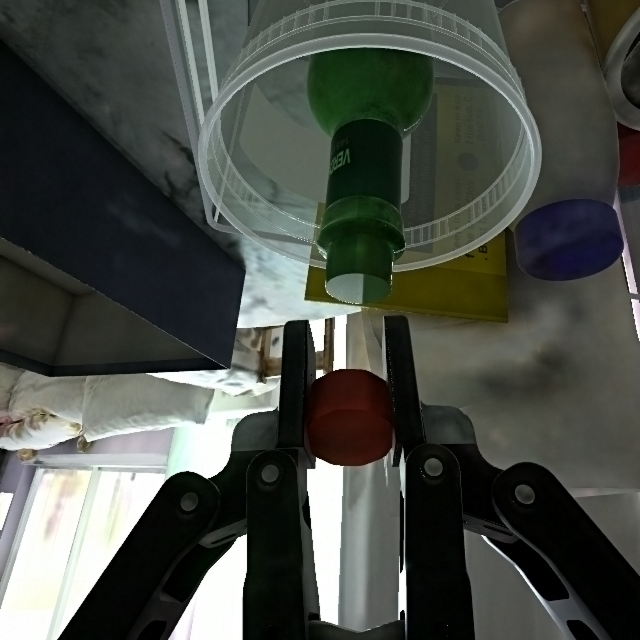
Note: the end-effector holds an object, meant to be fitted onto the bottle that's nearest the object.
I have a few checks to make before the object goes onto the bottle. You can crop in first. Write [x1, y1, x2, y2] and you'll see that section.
[200, 230, 490, 520]
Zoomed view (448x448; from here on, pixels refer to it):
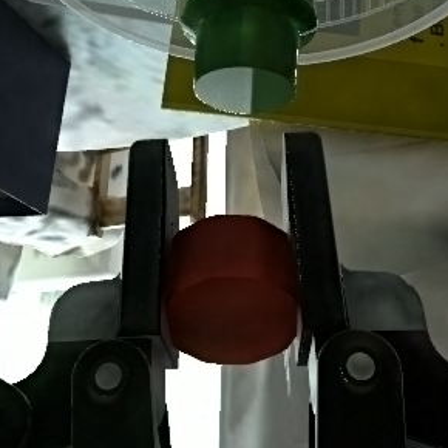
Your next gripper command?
Swing the object's back end 4° to the left and 30° further from the camera, pivoting on its leading end. Move the object 0.6 mm to the right and 1.9 mm nearer to the camera. Then slide it straight on.
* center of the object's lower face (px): (230, 260)
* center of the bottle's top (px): (244, 92)
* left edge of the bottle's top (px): (192, 89)
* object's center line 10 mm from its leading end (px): (232, 303)
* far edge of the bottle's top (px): (242, 114)
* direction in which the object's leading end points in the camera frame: [0.03, -0.60, 0.80]
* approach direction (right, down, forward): [0.09, -0.92, 0.39]
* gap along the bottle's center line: 33.2 mm
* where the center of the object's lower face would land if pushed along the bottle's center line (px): (241, 96)
